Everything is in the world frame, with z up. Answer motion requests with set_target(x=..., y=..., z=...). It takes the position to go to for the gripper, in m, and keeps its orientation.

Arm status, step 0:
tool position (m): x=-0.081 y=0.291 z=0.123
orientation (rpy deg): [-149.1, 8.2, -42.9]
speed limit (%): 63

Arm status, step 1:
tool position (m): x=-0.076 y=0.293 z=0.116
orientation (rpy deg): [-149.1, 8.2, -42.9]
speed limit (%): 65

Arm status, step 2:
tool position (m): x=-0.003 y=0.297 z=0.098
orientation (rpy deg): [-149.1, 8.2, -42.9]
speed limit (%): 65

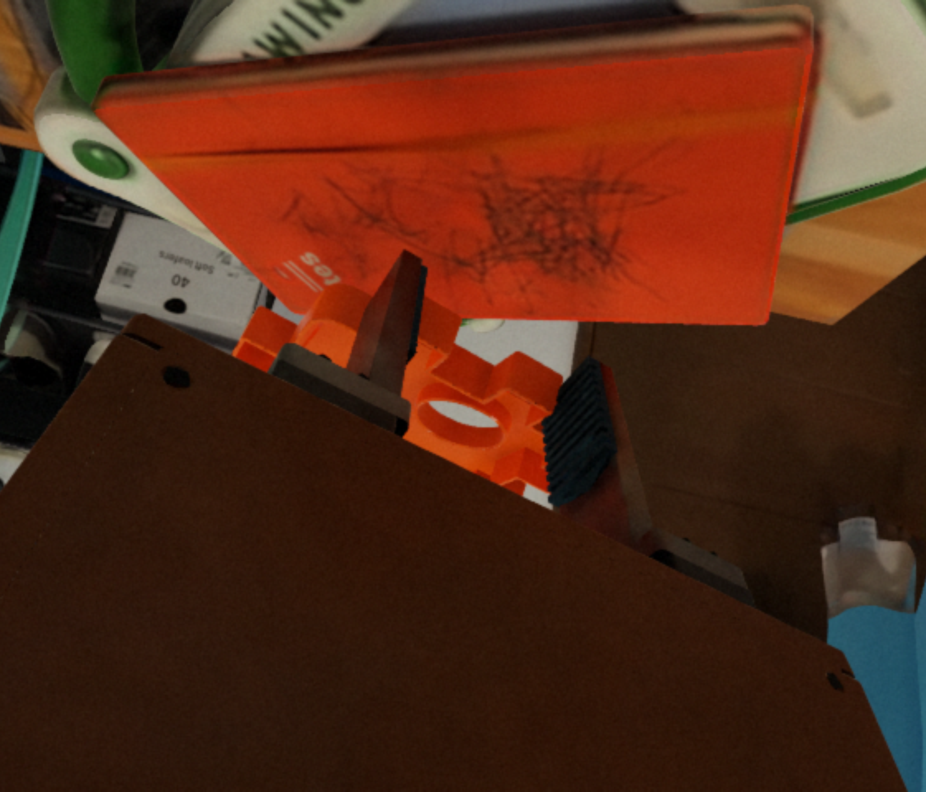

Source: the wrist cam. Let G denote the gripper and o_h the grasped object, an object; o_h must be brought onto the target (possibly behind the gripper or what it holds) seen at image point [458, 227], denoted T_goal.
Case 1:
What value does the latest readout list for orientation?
[-149.1, 8.2, -42.9]

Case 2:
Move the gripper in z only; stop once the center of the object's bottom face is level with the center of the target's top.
set_target(x=-0.003, y=0.297, z=0.043)

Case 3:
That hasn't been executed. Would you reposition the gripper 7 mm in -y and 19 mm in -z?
set_target(x=-0.003, y=0.290, z=0.079)

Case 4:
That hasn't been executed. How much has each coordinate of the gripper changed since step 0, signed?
x=0.078 y=0.006 z=-0.025
